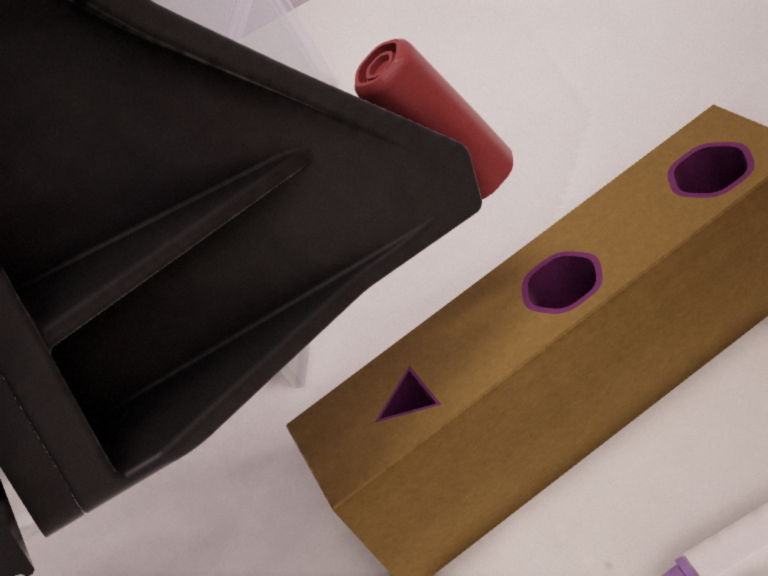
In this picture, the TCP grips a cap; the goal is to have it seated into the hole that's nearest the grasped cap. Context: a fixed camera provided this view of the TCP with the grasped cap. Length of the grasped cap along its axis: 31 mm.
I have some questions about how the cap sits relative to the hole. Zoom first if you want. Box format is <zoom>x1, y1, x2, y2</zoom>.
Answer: <zoom>300, 20, 710, 430</zoom>
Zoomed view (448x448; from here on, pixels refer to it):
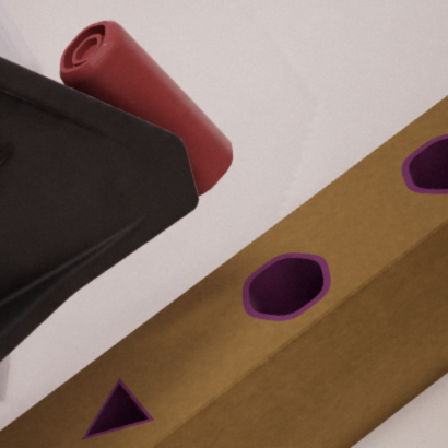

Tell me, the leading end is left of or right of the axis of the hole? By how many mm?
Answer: 3.7 mm left

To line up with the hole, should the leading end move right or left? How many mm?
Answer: 3.7 mm right

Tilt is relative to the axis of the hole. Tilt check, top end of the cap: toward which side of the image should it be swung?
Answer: Right

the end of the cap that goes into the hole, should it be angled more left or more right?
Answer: left

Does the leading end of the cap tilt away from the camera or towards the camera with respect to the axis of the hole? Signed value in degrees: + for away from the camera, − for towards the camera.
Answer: +1

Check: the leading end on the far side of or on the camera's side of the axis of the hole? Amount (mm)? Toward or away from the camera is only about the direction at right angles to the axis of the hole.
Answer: 2.2 mm to the far side

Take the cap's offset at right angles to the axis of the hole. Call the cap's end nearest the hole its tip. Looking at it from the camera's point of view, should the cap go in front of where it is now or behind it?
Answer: front
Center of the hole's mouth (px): [285, 285]
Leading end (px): [203, 169]
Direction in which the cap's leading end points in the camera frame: [0.64, 0.53, 0.56]
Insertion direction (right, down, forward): [0.44, 0.67, 0.60]
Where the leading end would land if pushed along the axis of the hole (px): [263, 287]
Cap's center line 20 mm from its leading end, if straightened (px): [154, 72]
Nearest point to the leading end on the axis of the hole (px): [226, 165]
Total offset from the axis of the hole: 4.3 mm
